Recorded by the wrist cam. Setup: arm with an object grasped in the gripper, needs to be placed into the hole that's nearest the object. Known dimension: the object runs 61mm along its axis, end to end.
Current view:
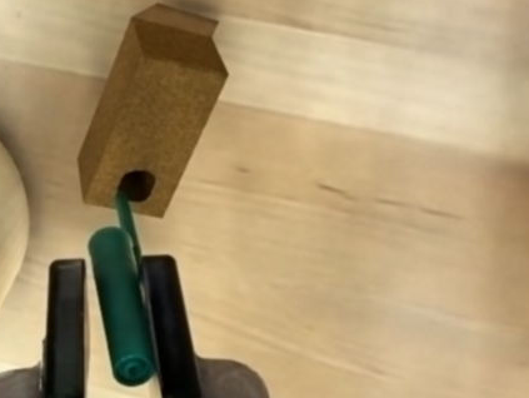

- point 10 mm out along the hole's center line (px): (142, 211)
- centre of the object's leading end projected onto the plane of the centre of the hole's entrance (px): (118, 189)
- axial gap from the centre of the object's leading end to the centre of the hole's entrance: 0.20 cm
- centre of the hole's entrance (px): (136, 186)
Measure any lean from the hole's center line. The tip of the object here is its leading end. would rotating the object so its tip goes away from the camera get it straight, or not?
no
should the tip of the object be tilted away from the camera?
no
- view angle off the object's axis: 32°
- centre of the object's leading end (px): (119, 194)
